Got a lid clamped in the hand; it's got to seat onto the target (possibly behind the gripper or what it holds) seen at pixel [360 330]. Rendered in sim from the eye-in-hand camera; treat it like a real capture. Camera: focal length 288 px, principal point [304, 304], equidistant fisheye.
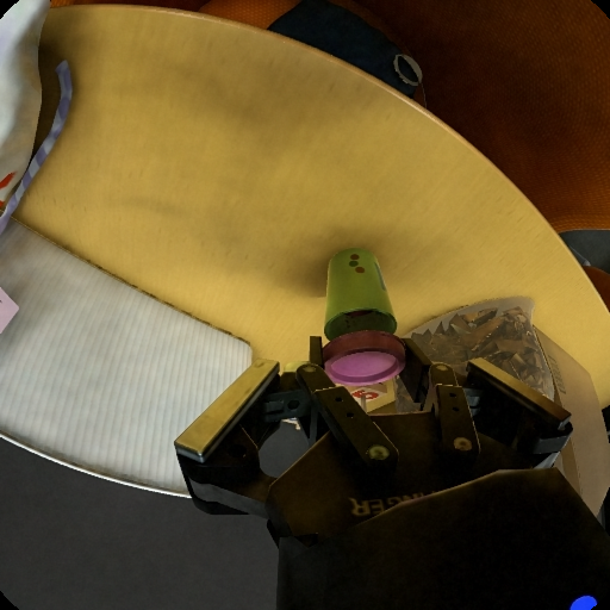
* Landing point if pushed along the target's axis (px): [360, 328]
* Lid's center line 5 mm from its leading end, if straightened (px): [363, 362]
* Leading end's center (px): [362, 354]
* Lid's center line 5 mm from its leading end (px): [363, 362]
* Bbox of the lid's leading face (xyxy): [319, 330, 405, 373]
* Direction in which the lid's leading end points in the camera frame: [0.01, -0.77, 0.63]

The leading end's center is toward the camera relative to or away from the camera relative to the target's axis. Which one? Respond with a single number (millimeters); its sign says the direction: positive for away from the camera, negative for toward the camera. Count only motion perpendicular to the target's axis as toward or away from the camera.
-2.1

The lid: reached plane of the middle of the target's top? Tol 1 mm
No

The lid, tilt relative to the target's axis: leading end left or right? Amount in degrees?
1° left
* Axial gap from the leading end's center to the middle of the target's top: 17.5 mm
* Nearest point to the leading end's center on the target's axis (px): [363, 356]
